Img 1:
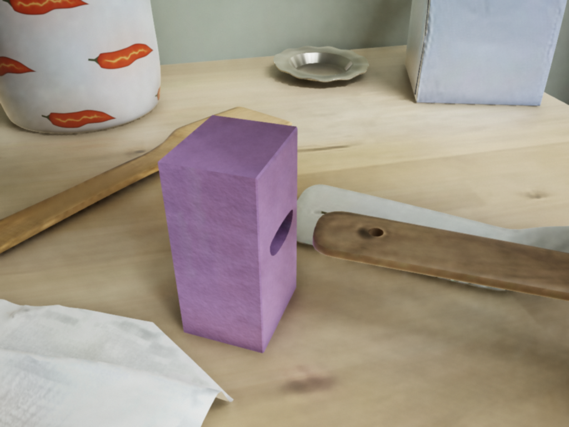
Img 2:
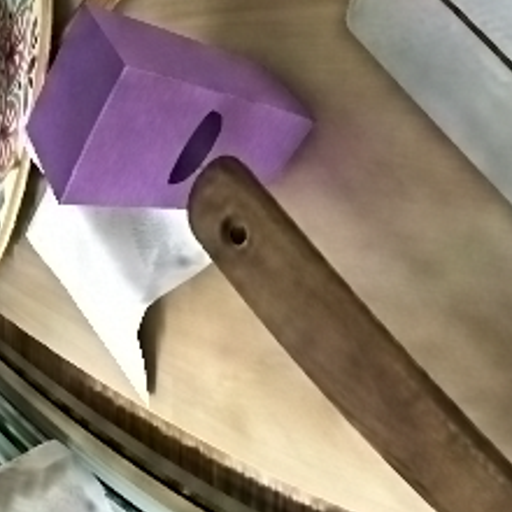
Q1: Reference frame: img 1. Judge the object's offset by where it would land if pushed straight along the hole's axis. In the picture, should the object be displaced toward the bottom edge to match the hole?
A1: Yes

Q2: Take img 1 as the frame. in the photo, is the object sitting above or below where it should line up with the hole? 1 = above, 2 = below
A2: 1

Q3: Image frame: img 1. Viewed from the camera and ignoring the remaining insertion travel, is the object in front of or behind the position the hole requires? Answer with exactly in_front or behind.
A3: in_front

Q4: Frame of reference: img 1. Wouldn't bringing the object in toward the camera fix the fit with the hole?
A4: No

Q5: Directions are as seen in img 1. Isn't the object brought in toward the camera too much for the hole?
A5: Yes
